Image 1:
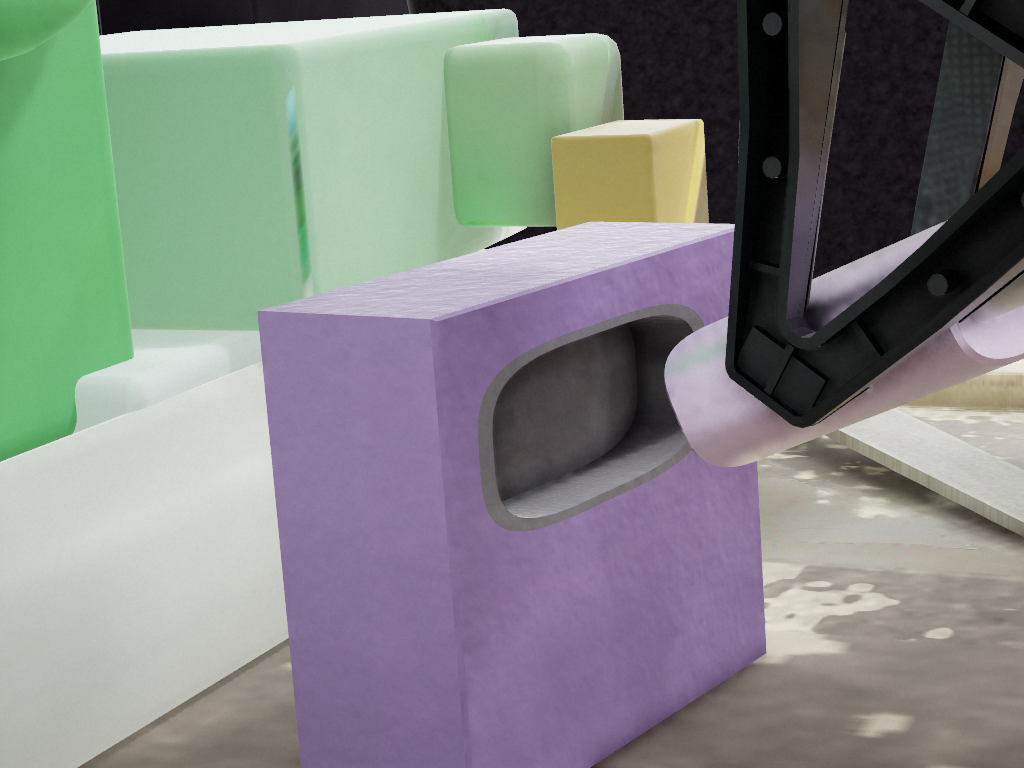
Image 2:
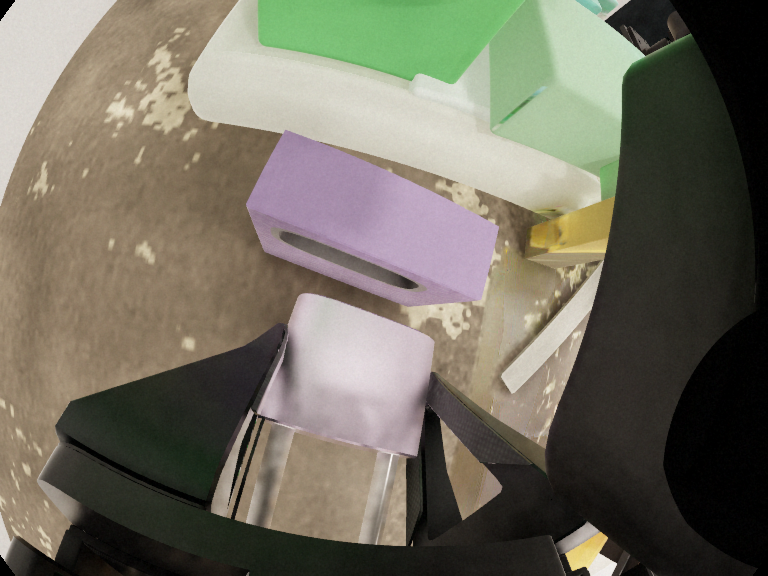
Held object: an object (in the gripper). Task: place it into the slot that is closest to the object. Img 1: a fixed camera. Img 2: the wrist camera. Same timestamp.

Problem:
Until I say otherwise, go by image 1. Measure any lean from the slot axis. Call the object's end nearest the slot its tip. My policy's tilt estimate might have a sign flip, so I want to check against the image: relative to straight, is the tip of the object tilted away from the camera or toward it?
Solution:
The tip is tilted away from the camera.

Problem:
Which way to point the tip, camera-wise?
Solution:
Toward the camera.

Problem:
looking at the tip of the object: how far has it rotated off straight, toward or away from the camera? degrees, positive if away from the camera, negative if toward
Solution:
+6.2°

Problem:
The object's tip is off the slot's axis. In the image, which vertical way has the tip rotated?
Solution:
Down

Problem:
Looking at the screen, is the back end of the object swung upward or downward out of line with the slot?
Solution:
upward

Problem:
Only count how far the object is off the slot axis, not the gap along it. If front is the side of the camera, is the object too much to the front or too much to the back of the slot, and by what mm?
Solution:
Too much to the back, 12 mm.

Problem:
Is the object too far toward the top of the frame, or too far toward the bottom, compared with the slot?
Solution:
Too far toward the top
